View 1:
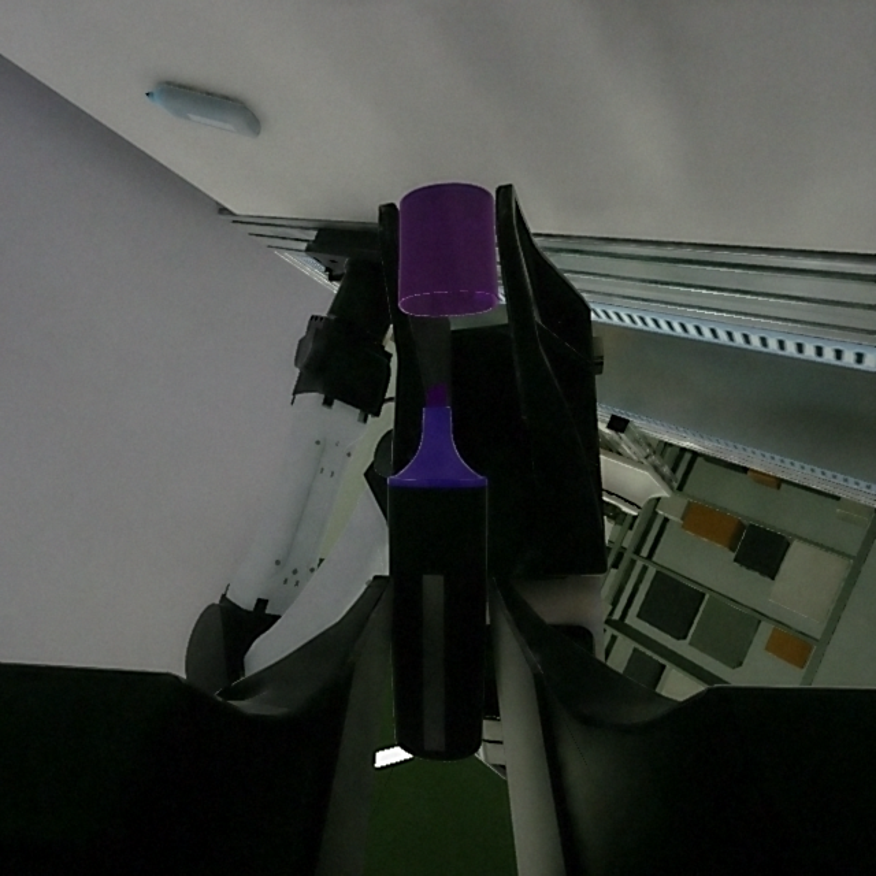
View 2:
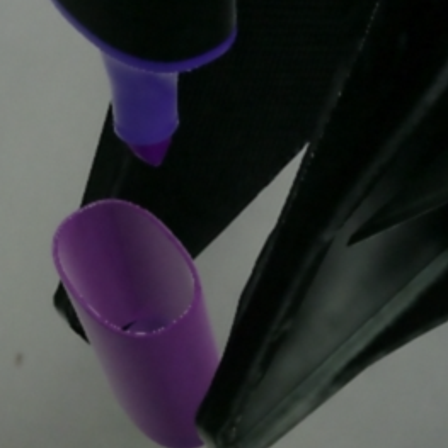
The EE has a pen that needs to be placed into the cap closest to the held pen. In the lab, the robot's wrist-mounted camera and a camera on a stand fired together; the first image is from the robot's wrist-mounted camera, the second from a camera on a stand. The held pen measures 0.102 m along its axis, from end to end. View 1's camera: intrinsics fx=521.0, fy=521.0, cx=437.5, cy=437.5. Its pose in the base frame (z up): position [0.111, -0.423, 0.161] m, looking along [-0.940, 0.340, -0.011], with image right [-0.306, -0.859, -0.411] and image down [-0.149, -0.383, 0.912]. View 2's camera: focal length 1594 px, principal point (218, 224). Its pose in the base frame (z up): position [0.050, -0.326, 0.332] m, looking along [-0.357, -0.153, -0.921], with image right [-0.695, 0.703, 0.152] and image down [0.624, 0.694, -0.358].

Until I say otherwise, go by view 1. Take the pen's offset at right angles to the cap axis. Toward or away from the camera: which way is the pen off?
Away from the camera

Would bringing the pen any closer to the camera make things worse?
No

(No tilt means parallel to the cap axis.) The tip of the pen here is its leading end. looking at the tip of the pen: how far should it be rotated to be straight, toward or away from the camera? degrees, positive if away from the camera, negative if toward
+10.0°

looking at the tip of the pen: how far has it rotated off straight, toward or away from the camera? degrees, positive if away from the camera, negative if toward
-10.0°

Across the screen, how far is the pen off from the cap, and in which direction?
3 mm to the left

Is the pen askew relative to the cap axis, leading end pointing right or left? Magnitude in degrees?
0.8° right

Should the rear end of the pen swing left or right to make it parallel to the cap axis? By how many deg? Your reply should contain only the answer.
0.8° right
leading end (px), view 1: (437, 383)
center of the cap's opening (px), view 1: (448, 304)
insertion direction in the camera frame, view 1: [-0.02, -0.99, 0.16]
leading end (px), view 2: (148, 162)
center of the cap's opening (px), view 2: (124, 265)
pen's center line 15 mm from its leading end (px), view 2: (142, 73)
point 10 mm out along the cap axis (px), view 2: (107, 219)
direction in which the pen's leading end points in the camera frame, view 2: [0.02, 0.69, 0.72]
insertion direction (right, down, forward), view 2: [0.18, 0.63, 0.76]
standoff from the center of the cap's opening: 20 mm
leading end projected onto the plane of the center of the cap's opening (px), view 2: (178, 258)
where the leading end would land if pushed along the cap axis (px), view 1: (436, 314)
